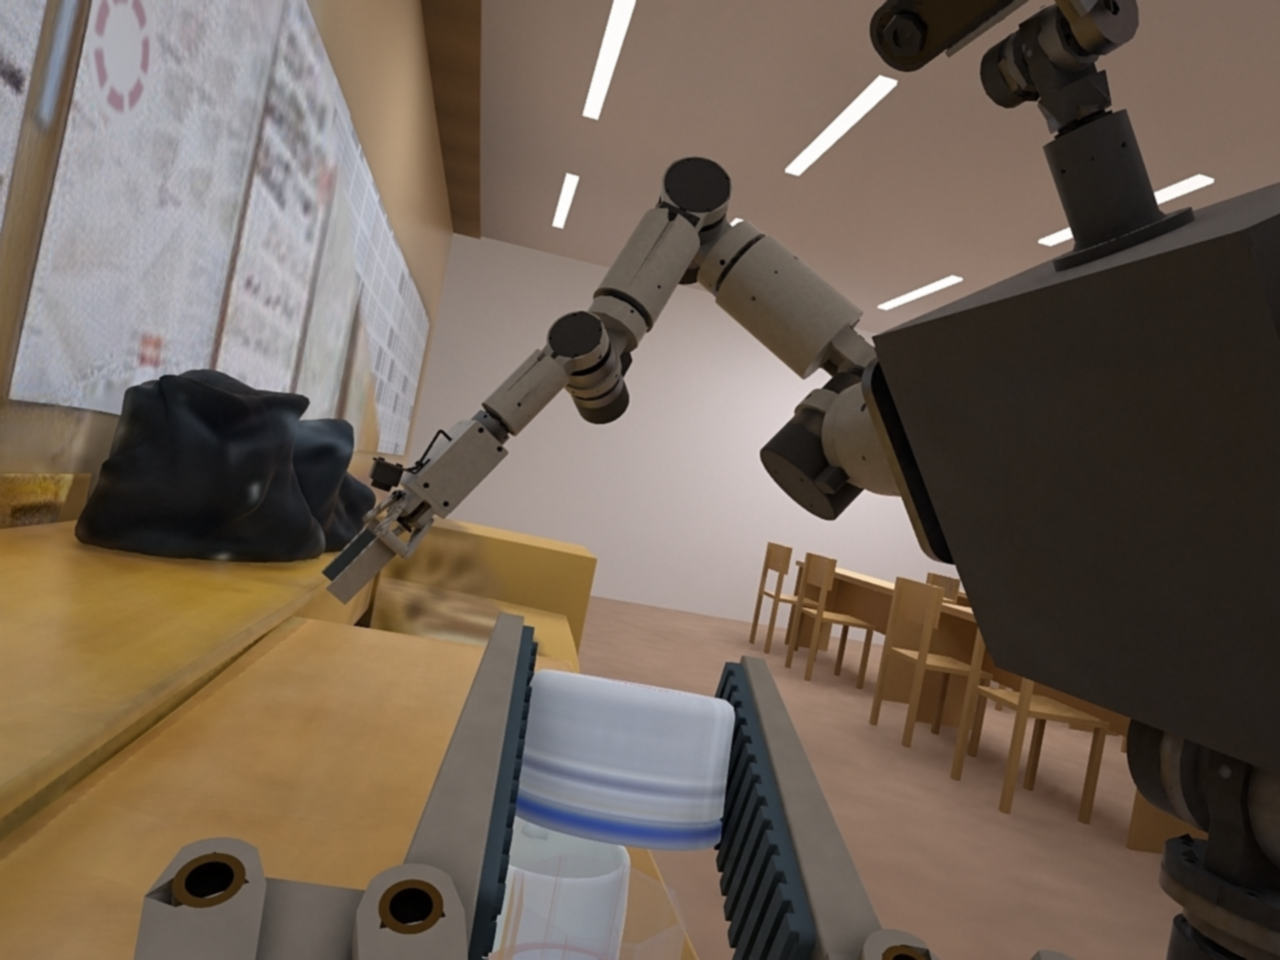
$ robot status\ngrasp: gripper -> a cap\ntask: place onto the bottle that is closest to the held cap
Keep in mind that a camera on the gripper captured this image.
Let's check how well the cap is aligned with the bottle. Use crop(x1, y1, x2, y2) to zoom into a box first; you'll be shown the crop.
crop(410, 560, 810, 960)
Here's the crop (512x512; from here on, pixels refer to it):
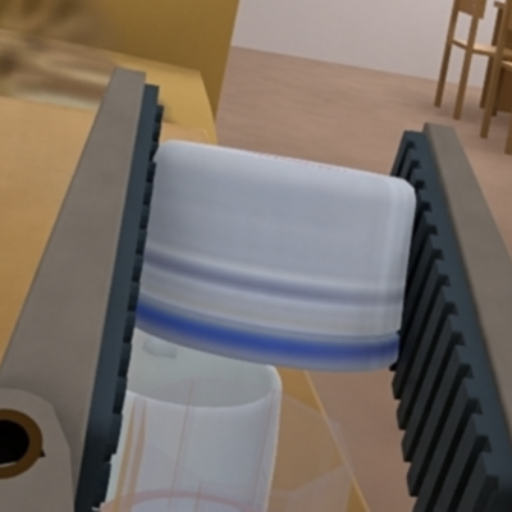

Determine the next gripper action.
Swing the cap's top 12° towards the camera, pivoting on its bottom. Then guide it straight on.

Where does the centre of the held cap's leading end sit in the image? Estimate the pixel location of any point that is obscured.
(258, 334)

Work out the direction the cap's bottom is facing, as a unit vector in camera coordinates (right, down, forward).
[-0.16, 0.96, -0.22]

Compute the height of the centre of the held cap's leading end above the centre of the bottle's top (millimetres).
12

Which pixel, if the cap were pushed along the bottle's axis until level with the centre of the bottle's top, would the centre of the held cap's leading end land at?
(239, 432)

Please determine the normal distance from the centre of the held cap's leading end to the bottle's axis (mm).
0
